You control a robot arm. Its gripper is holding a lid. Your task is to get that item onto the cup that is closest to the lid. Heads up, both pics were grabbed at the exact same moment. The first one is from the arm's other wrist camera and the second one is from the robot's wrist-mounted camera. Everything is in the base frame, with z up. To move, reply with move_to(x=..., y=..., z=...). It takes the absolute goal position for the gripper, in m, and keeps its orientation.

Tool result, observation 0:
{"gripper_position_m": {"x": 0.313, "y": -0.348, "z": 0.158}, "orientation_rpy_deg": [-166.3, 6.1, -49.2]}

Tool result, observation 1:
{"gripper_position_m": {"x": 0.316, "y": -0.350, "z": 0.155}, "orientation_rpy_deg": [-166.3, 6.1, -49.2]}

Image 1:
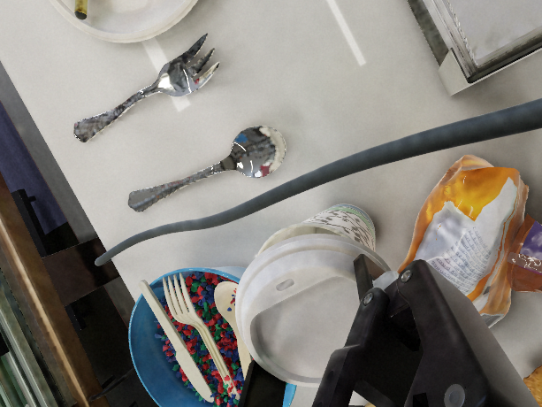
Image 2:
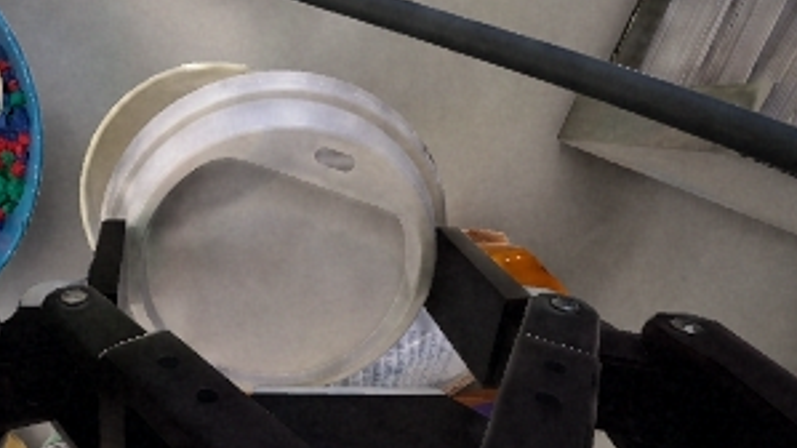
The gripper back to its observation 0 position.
move_to(x=0.313, y=-0.348, z=0.158)
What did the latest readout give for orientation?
[-166.3, 6.1, -49.2]
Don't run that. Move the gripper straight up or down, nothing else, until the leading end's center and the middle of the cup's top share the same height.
move_to(x=0.316, y=-0.350, z=0.115)
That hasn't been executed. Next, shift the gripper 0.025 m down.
move_to(x=0.316, y=-0.350, z=0.130)
